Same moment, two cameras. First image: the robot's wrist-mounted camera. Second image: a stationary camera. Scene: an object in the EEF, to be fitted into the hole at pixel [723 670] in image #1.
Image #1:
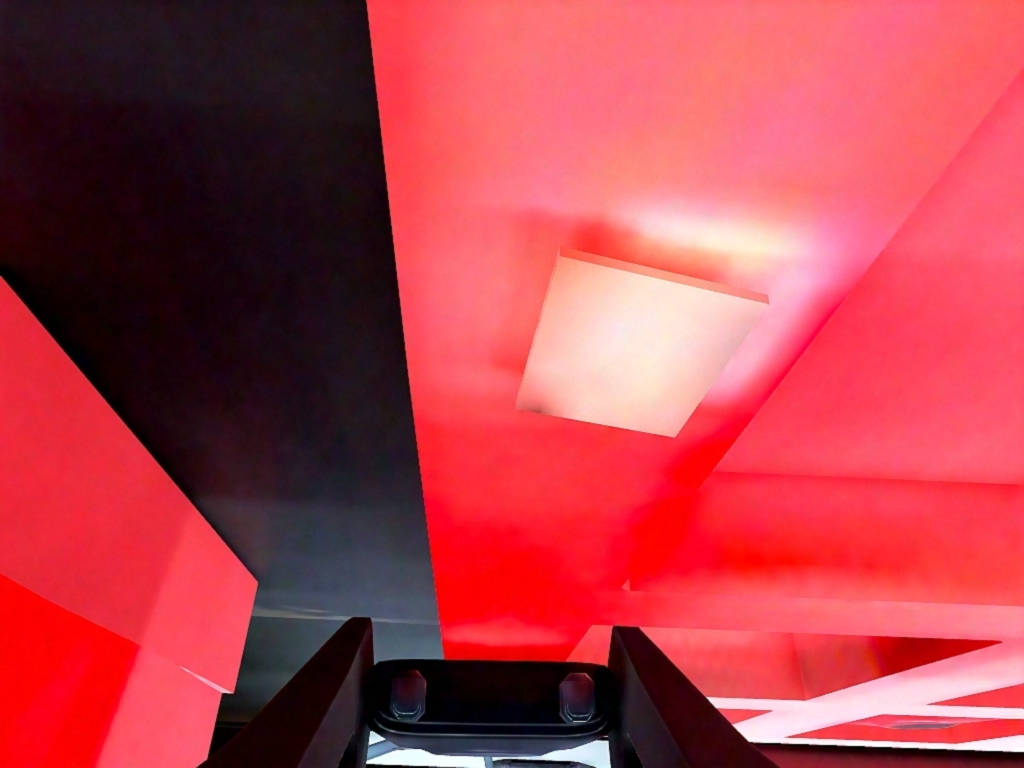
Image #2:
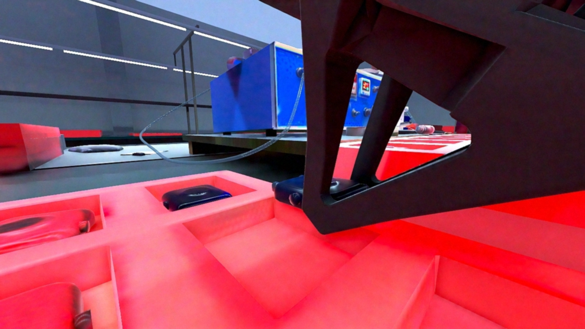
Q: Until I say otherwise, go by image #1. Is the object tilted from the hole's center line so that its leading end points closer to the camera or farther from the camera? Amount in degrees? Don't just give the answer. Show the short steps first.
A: If it were straight, the object would be seen about 82° from end-on
It's seen about 83° from end-on
Its back end leans 83 - 82 = 1° farther from the camera, so its leading end points closer to the camera
=> 1 degree closer
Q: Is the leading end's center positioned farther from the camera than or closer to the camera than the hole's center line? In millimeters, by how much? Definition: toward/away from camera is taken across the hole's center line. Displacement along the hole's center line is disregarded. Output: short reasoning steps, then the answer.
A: Image #1: leading end at (489, 678), hole at (723, 670)
Image #2: leading end at (320, 199), hole at (275, 228)
Let g be the gap along the axis, d the offset away from image #1's camera, and s the offset to the right in image #1
s ≈ -35.2 mm
In image #1 it looks 0.9 mm out along the axis: 0.99 g + 0.15 d + 0.02 s = 0.9
In image #2 it looks 23.6 mm across the axis (right is positive): -0.74 d - 0.68 s = 23.6
Solving: g = 1.6 mm, d = 0.5 mm
=> 0.5 mm farther
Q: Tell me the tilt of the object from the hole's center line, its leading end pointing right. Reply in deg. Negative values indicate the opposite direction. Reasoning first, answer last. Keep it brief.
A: Leading end at (489, 678)
10 mm back along its center line: (487, 751)
If it were straight, that would be at (486, 750)
The difference has a component of 1.2 px right
At about 6.73 px/mm, that's 1.2 / 6.73 = 0.2 mm
Its back end leans asin(0.2 / 10) = 1° that way, so its leading end points left
=> -1
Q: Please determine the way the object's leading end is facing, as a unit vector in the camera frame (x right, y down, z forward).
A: [0.01, -0.88, 0.47]
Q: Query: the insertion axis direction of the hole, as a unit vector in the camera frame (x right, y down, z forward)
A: [0.03, -0.87, 0.49]
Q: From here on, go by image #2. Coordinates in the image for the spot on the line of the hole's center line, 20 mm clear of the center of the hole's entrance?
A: (273, 177)
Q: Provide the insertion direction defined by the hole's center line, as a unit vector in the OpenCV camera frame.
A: [0.01, 0.99, 0.17]
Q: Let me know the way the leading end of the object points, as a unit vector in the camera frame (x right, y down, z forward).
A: [0.03, 0.99, 0.17]
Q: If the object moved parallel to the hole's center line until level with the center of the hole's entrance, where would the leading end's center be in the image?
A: (320, 202)
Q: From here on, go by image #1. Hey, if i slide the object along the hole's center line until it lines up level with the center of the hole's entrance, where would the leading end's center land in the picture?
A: (489, 667)
